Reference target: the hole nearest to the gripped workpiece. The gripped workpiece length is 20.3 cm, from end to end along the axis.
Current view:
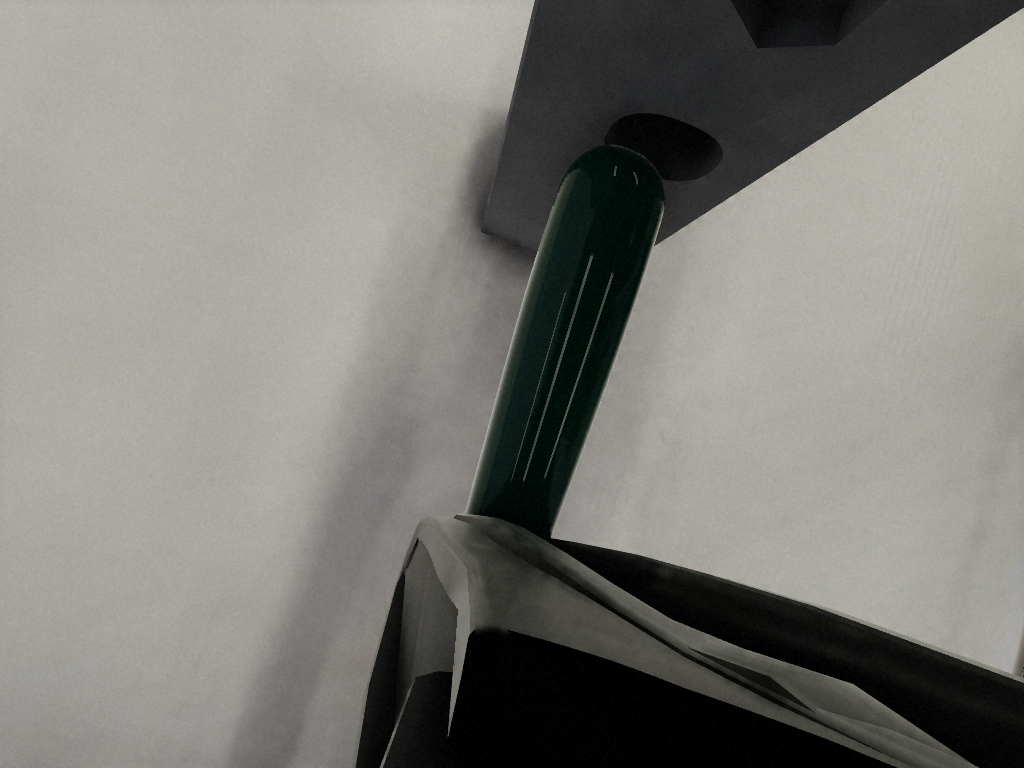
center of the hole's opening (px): (661, 150)
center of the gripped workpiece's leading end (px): (625, 153)
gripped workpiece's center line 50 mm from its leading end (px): (520, 483)
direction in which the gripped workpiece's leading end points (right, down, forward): [0.30, -0.95, -0.02]
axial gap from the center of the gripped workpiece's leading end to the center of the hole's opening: 2.7 mm
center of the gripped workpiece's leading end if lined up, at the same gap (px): (656, 167)
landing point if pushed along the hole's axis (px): (630, 136)
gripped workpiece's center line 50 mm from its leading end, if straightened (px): (533, 491)
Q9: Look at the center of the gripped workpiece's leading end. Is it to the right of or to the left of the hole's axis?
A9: left
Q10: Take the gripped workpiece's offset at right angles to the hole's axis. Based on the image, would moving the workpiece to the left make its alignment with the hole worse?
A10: Yes
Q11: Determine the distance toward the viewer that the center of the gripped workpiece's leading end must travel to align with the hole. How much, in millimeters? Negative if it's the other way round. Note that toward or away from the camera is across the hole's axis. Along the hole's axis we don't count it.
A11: -2.0
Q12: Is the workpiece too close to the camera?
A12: Yes.
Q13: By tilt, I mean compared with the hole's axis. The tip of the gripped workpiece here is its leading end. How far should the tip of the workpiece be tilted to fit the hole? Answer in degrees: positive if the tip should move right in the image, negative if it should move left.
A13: -2.5°
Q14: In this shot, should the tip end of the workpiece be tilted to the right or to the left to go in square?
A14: It should be tilted to the left.
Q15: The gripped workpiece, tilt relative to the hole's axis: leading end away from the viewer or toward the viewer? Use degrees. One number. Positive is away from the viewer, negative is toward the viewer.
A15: -2.8
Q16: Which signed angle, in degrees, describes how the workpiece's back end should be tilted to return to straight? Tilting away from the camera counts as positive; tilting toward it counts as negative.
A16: -2.8°
